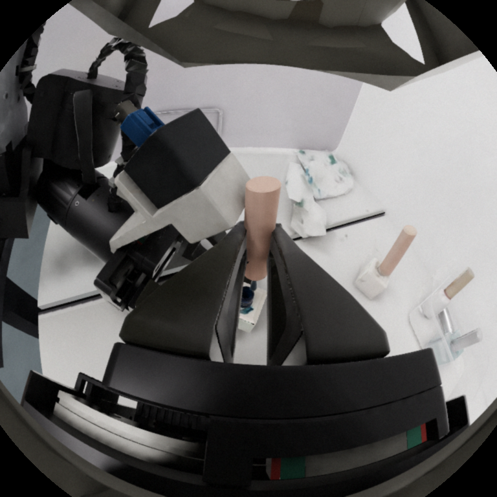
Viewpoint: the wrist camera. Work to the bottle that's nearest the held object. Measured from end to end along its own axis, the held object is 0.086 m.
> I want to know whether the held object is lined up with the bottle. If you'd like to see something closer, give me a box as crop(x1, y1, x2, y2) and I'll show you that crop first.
crop(200, 220, 300, 320)
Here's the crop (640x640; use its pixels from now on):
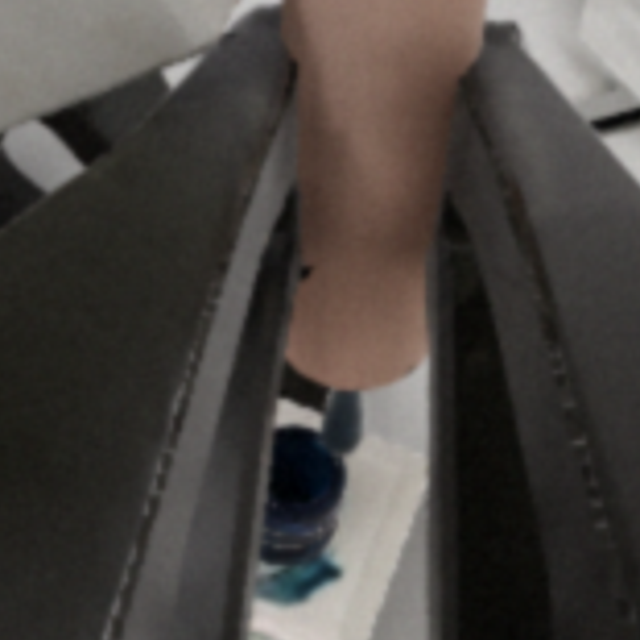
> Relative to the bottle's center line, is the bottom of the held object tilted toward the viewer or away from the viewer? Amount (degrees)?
0°
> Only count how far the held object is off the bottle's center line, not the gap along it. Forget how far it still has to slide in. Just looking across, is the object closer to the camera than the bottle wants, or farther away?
farther away
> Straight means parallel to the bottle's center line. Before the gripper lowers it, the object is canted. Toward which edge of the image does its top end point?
Left
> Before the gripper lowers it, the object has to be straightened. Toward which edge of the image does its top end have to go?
Right
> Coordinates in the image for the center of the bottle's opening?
(296, 469)
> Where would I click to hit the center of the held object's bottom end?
(341, 443)
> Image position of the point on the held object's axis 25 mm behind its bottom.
(353, 318)
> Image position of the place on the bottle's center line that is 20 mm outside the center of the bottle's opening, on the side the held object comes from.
(326, 385)
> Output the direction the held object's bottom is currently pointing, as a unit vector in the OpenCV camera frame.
[-0.03, 0.62, 0.79]
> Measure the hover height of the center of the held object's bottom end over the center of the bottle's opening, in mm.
1.6
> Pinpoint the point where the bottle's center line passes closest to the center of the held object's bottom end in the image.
(298, 463)
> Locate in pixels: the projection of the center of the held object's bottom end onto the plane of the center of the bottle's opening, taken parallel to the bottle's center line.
(339, 449)
